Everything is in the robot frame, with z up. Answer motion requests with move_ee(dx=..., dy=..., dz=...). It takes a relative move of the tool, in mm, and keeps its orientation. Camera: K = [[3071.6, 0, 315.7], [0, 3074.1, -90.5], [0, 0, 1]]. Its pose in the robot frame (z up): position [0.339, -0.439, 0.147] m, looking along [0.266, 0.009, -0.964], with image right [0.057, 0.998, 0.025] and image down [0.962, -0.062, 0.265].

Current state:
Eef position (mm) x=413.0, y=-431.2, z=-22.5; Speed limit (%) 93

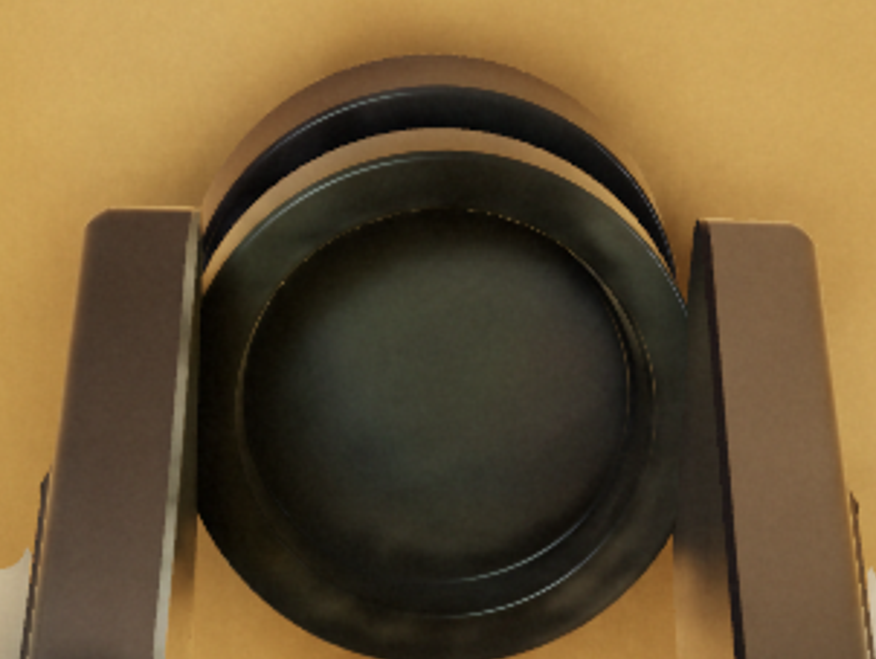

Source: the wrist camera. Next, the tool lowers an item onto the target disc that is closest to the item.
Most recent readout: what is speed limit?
93%
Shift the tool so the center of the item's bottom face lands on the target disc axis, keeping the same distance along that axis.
move_ee(dx=-0.8, dy=0.3, dz=0.0)
